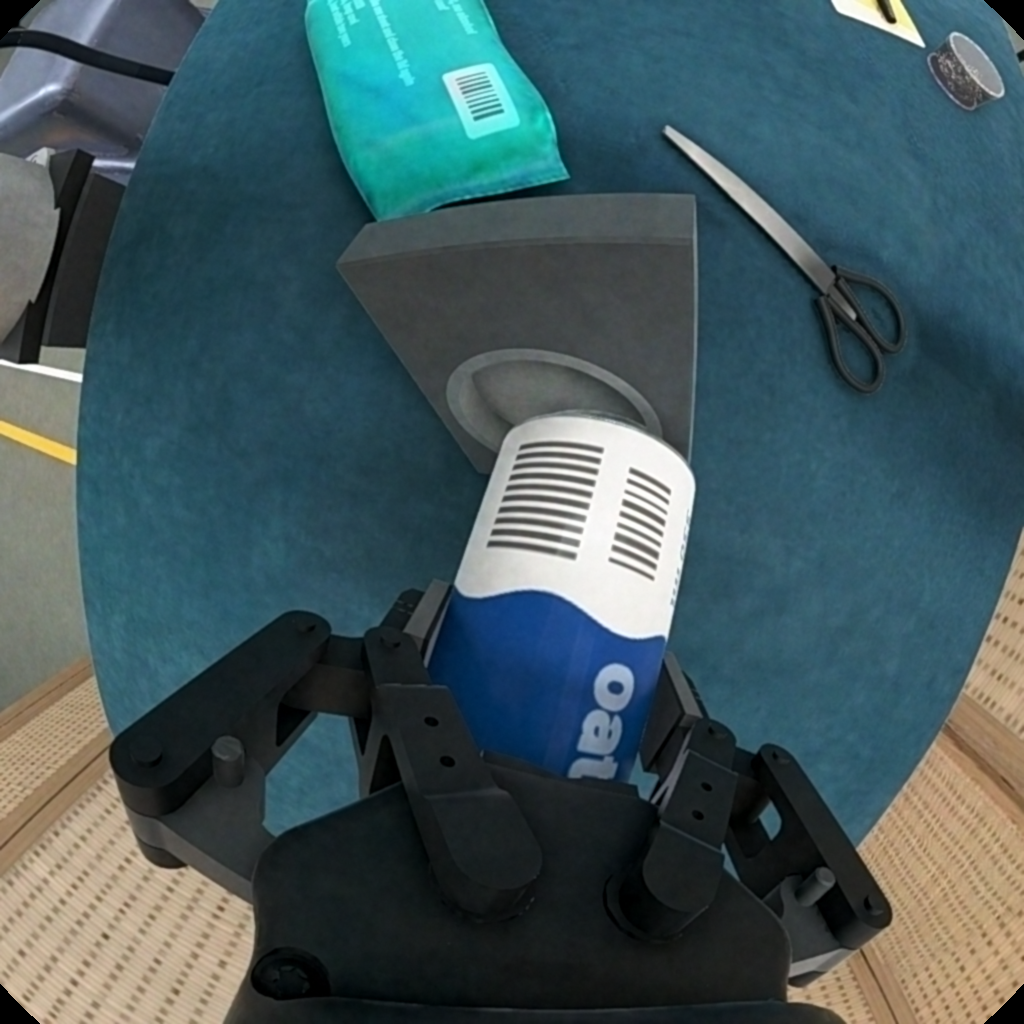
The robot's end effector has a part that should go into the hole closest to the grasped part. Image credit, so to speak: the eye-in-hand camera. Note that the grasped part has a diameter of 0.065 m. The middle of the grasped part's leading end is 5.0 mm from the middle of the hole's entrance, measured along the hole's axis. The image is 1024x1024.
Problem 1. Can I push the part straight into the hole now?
No. Shift the part 19 mm left and 2 mm toward the camera. Then push it straight in.
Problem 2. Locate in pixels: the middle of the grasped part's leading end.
(602, 453)
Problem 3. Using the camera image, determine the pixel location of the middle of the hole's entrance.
(551, 424)
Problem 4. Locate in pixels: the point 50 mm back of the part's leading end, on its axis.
(565, 595)
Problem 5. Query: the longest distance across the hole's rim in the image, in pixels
194 px
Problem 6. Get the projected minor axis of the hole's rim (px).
102 px
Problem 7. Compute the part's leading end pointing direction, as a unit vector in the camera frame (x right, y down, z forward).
[0.29, -0.89, 0.34]
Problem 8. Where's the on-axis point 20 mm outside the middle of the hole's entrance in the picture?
(536, 475)
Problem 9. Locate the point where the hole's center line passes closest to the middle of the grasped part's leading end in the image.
(548, 436)
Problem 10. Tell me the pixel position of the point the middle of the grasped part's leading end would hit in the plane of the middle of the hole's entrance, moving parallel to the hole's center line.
(605, 441)
